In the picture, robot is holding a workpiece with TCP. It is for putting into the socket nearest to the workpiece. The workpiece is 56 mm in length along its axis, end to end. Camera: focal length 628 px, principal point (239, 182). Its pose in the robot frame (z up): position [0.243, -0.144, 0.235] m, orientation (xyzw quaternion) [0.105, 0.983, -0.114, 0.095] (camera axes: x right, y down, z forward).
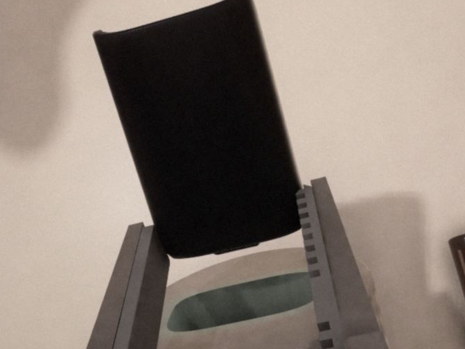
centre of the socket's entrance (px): (243, 300)
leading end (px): (239, 241)
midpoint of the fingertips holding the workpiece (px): (232, 225)
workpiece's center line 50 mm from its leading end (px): (179, 36)
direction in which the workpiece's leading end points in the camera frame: [0.27, 0.93, 0.24]
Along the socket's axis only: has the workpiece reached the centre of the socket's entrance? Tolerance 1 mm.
no
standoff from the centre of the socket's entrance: 1.61 cm
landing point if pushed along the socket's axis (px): (256, 301)
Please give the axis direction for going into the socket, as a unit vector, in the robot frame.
[0.00, 0.89, -0.47]
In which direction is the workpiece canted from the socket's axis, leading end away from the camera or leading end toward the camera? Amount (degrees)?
away, 0.5°
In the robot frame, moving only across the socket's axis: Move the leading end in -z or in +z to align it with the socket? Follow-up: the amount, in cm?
-z, 0.17 cm
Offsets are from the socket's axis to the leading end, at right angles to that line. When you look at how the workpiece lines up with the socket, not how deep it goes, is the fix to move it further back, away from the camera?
Yes
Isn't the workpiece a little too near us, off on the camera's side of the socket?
Yes
